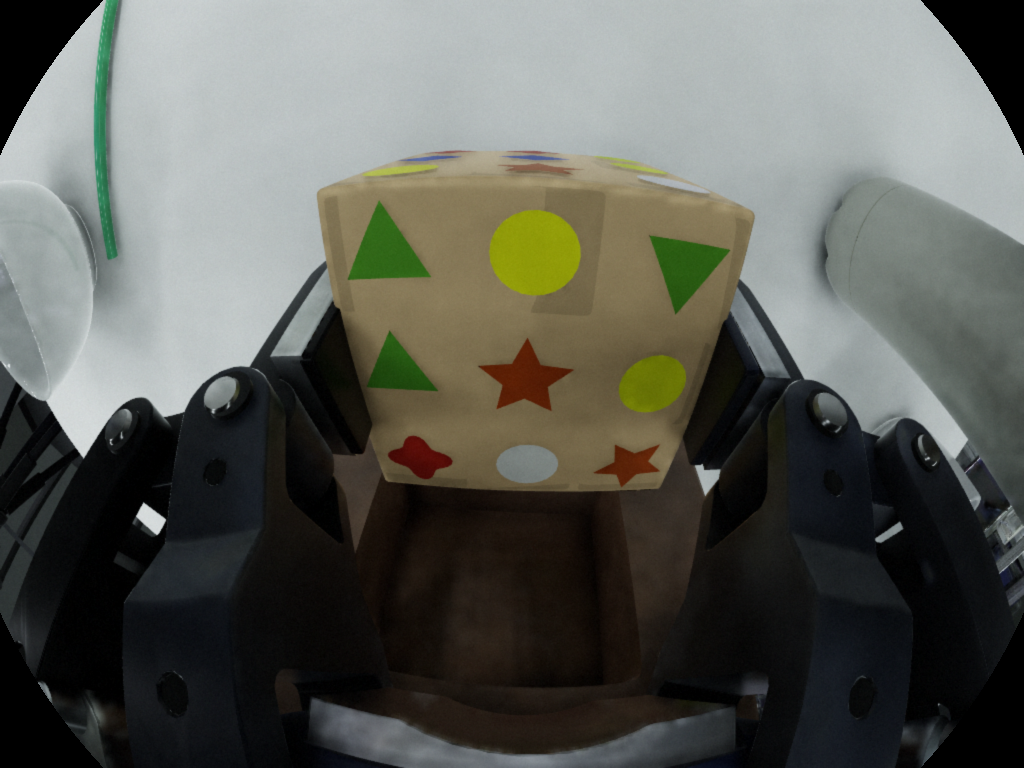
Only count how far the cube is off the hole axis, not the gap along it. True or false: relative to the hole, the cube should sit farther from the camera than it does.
False

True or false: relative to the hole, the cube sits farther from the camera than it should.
True

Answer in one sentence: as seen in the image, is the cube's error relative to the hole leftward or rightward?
Its error is rightward.

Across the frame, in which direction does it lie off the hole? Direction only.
right
